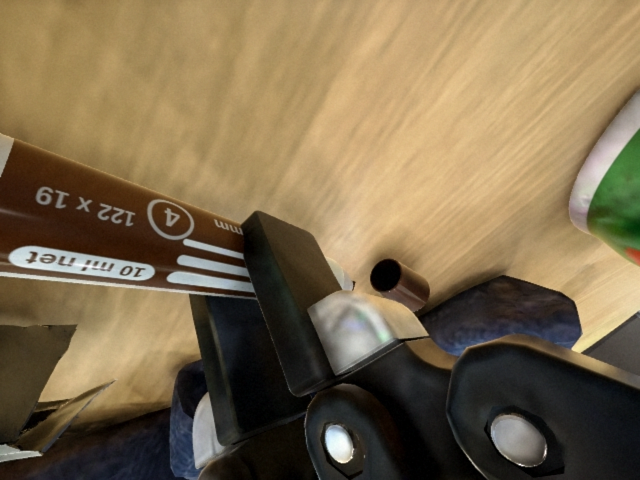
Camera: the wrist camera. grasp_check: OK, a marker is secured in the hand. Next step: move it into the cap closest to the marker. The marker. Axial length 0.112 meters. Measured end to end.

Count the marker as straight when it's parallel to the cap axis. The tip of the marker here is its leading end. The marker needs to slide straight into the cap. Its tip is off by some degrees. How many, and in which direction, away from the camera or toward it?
12 degrees, away from the camera.
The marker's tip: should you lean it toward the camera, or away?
toward
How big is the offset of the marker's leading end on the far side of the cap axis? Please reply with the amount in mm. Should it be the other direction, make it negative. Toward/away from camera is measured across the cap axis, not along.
2.5
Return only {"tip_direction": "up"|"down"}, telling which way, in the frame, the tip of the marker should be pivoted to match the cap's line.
{"tip_direction": "down"}
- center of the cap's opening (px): (385, 275)
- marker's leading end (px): (354, 286)
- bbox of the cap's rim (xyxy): [371, 259, 400, 291]
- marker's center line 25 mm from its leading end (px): (317, 277)
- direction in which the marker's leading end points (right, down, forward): [0.58, 0.25, 0.77]
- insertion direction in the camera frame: [0.66, 0.43, 0.62]
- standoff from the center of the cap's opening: 10.2 mm
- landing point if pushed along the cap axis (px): (368, 294)
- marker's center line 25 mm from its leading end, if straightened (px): (312, 263)
